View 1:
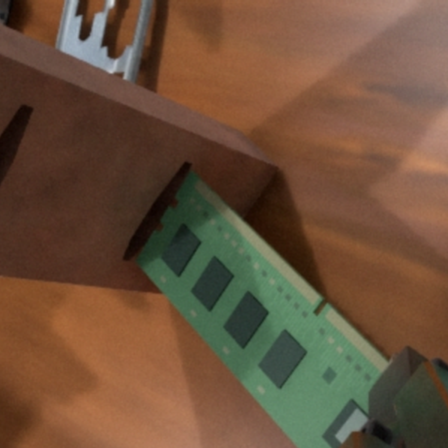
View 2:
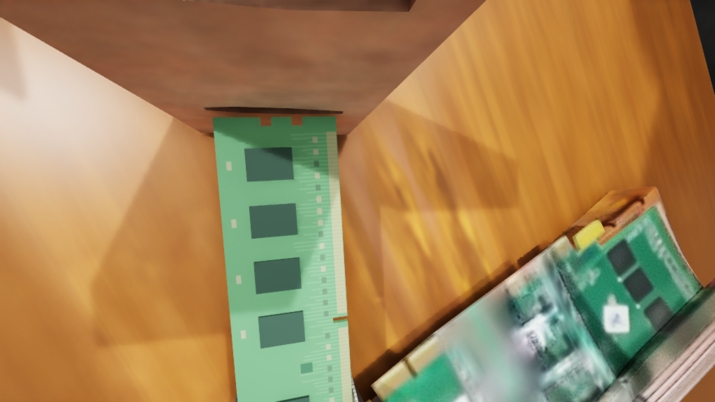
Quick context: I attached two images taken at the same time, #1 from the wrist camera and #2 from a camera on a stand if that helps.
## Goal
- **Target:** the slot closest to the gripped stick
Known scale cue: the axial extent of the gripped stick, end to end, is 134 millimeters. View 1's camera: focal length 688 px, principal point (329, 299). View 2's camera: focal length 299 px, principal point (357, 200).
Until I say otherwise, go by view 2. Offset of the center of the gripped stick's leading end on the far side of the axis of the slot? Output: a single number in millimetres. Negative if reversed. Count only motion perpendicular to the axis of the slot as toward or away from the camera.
2

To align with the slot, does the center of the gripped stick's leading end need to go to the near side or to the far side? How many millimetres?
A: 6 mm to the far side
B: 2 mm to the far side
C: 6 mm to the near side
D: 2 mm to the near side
D

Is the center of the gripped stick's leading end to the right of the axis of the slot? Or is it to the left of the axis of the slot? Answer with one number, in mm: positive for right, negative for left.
0

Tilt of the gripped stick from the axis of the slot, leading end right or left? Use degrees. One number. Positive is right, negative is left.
-1
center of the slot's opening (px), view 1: (156, 212)
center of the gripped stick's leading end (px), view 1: (163, 216)
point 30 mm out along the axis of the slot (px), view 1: (218, 284)
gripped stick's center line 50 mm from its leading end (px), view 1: (275, 339)
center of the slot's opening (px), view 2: (276, 110)
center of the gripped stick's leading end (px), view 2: (276, 116)
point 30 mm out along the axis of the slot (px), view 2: (281, 231)
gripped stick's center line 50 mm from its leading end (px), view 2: (288, 308)
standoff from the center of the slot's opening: 1 mm
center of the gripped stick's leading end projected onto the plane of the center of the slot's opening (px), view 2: (276, 112)
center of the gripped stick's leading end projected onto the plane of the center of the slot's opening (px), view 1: (161, 214)
